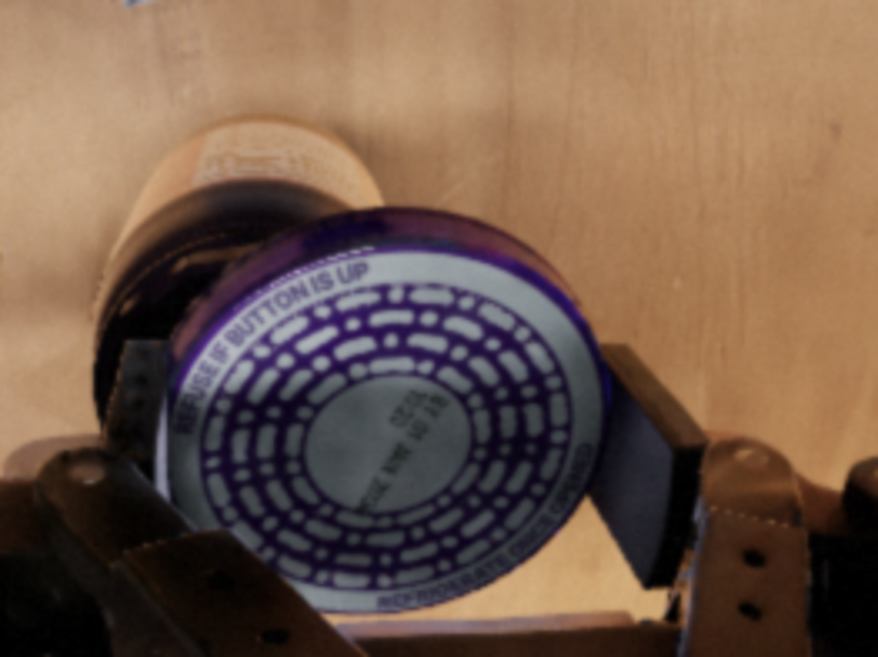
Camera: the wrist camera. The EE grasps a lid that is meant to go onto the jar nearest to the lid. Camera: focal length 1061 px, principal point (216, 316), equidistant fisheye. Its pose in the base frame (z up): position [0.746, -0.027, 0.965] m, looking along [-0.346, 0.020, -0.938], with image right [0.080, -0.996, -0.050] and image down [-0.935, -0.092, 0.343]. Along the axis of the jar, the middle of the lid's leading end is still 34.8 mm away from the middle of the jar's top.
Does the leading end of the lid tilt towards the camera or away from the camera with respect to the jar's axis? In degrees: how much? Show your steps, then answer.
Leading end at (381, 414)
10 mm back along its center line: (390, 454)
If it were straight, that would be at (387, 445)
The difference has a component of 10.0 px away from the camera
At about 6.35 px/mm, that's 10.0 / 6.35 = 1.6 mm
Its back end leans asin(1.6 / 10) = 9° that way, so its leading end points towards the camera
Answer: Towards, 9 degrees
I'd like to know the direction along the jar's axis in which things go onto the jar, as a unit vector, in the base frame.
[0.00, 0.00, -1.00]
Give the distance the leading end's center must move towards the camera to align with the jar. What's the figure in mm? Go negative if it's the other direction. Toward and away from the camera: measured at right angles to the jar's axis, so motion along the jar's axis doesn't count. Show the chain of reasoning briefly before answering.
Leading end at (381, 414), jar at (254, 409)
Gap along the axis ≈ 34.8 mm
Pushed straight on, it lands at (362, 330)
Its miss has a component of 70.5 px towards the camera
Scale that way ≈ 5.11 px/mm
Offset = 70.5 / 5.11 = 13.8 mm
Answer: -13.8
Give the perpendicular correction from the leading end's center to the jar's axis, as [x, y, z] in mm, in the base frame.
[-17.3, 17.8, 0.0]
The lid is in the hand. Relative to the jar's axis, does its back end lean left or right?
Right
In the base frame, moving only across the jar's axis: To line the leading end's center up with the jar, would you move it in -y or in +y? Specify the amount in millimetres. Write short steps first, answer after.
Move right ≈ -20.6 mm, along [0.18, -0.98, 0.00]
Move away from the camera ≈ 13.8 mm, along [-0.98, -0.18, 0.00]
y: -20.6 × -0.98 + 13.8 × -0.18 = 17.7 mm
Answer: +y, 17.7 mm
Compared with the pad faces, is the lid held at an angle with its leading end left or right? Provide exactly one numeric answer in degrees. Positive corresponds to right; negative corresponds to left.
1
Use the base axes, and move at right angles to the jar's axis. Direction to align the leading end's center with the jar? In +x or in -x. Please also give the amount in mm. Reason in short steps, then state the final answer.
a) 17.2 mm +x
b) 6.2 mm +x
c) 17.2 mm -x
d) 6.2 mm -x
Move right ≈ -20.6 mm, along [0.18, -0.98, 0.00]
Move away from the camera ≈ 13.8 mm, along [-0.98, -0.18, 0.00]
x: -20.6 × 0.18 + 13.8 × -0.98 = -17.2 mm
Answer: c
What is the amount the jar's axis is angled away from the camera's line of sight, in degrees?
25 degrees
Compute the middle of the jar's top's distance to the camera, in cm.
19.4 cm
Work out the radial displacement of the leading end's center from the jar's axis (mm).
24.8 mm
